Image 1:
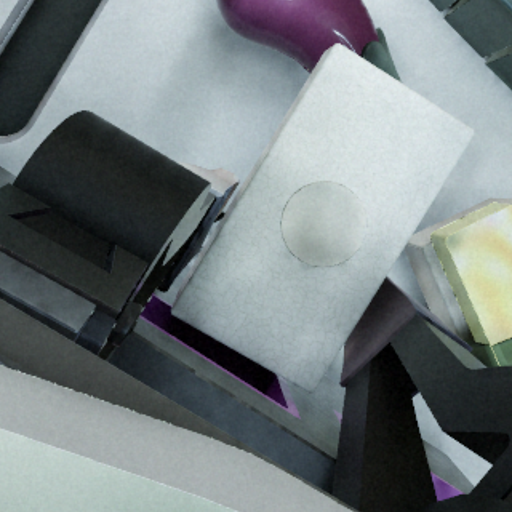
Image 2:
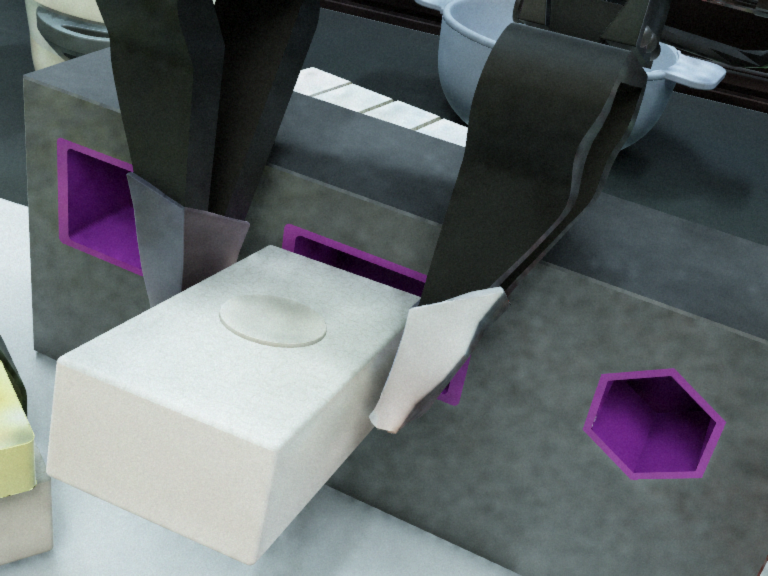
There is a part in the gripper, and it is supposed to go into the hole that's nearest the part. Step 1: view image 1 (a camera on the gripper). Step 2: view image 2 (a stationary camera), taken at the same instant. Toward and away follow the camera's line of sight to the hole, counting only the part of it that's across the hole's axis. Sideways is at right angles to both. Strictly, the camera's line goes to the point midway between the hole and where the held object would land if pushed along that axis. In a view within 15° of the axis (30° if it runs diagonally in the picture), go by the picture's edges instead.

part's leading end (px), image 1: x=242, y=336
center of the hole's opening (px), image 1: x=211, y=345
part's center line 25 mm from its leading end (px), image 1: x=296, y=250
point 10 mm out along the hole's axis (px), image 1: x=234, y=309
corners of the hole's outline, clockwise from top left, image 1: x=144, y=289, x=276, y=374, x=288, y=409, x=131, y=309
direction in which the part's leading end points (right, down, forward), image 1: [-0.53, 0.85, 0.01]
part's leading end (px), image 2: x=338, y=316
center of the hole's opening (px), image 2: x=371, y=315
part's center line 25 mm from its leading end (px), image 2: x=288, y=355
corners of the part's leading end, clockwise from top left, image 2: x=269, y=242, x=431, y=299, x=408, y=390, x=253, y=331
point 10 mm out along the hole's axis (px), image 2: x=351, y=335
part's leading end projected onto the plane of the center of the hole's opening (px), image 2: x=350, y=304
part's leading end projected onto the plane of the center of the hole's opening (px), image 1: x=229, y=357
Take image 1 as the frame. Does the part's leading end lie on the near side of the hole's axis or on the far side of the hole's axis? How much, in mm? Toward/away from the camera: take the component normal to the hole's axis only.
0 mm
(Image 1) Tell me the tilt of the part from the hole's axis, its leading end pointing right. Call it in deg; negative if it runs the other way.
1
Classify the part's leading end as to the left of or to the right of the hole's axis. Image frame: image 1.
right
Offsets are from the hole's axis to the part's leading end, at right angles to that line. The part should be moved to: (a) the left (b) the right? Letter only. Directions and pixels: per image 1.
a
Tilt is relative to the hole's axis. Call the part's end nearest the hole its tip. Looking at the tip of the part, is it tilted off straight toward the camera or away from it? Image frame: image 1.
Away
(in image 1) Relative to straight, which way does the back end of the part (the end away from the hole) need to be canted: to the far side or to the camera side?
Far side
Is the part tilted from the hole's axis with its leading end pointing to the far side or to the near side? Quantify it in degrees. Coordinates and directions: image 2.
10° to the far side
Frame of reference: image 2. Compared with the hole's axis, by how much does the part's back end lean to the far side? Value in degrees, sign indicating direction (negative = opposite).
-10
